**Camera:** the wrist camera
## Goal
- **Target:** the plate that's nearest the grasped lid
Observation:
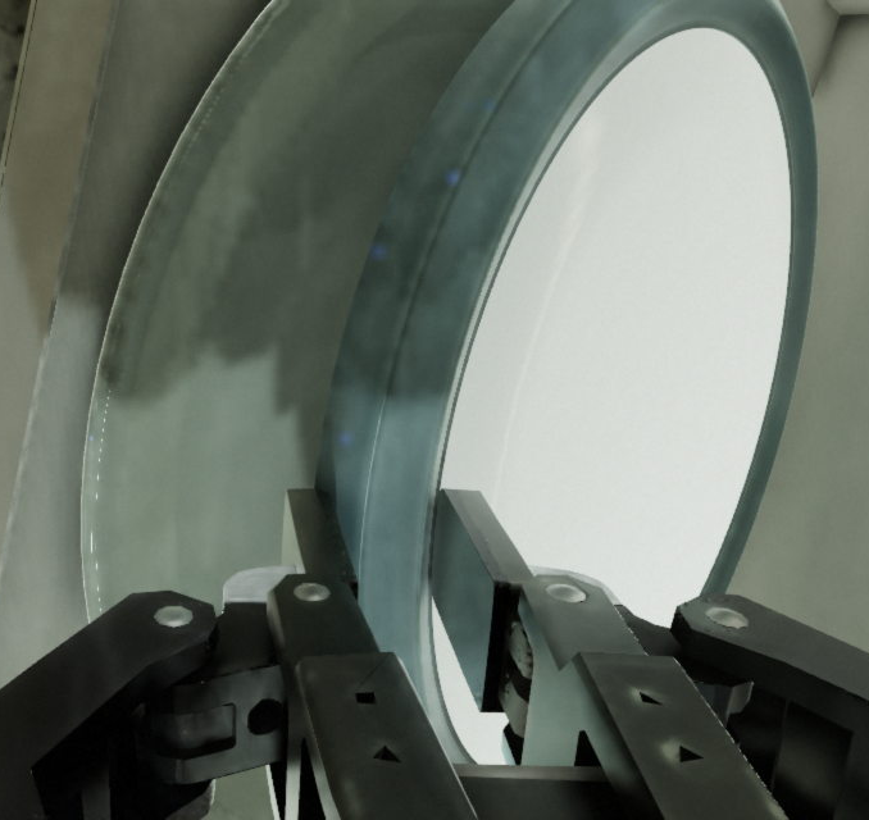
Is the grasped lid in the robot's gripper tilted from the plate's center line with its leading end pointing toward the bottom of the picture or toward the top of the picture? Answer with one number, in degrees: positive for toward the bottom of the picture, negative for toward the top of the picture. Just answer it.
4

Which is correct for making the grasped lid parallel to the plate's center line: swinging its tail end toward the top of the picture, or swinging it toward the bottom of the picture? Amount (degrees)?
down, 4°

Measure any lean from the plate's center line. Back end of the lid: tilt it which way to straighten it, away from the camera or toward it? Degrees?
Toward the camera, 4°

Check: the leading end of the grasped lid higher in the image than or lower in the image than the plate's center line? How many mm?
higher, 10 mm

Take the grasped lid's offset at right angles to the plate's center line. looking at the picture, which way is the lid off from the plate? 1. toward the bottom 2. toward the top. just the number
2

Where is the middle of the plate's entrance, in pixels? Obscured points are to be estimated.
(520,408)

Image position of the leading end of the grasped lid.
(601,395)

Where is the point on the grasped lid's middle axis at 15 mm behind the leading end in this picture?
(659,409)

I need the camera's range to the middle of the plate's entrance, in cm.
26.7 cm

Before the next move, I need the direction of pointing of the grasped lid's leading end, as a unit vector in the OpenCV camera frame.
[-0.70, -0.23, 0.68]

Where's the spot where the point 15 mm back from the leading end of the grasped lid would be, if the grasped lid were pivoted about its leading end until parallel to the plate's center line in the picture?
(656,412)

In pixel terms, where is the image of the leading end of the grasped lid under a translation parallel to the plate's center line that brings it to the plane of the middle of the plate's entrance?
(534,375)
